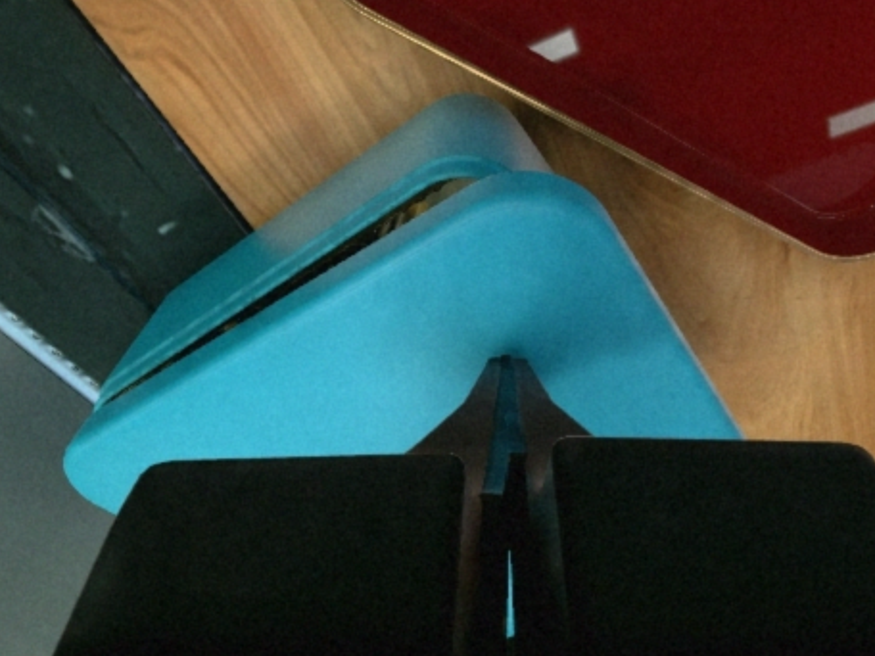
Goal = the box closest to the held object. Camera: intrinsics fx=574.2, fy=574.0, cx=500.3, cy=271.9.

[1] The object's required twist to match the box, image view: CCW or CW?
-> CCW

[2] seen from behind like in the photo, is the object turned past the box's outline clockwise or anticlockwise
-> clockwise

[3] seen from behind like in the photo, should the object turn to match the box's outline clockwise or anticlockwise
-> anticlockwise

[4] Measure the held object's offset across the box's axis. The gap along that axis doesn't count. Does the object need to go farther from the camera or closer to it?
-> Farther from the camera, by 9.2 mm.

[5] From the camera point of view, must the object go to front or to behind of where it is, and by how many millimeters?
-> To behind, 9.2 mm

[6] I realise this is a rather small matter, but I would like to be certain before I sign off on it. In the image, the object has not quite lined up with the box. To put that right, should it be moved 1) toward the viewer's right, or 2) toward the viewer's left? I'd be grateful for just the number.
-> 2

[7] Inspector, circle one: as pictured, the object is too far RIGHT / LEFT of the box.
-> Right
